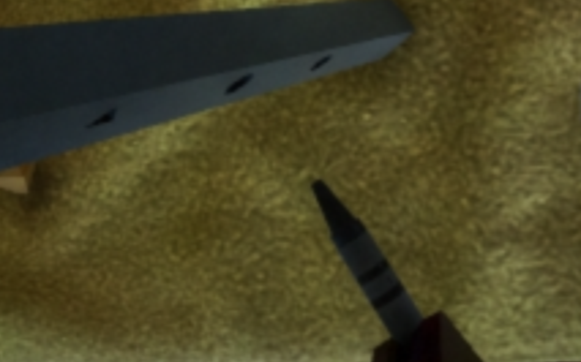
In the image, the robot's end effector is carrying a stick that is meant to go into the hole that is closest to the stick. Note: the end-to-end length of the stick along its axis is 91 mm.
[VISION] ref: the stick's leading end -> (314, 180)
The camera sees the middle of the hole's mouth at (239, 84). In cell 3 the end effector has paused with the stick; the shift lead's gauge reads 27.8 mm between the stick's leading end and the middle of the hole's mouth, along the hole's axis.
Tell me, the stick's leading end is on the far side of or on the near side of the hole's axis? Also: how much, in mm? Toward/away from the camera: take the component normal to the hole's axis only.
Unclear from this view: probably between 10.0 mm to the near side and 1.0 mm to the far side. I'd look again from closer, or from another side.
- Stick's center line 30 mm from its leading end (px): (391, 301)
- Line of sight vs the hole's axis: 76.1°
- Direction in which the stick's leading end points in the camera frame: [-0.55, -0.82, 0.15]
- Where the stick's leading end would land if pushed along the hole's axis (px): (244, 77)
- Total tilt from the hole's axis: 3.9°
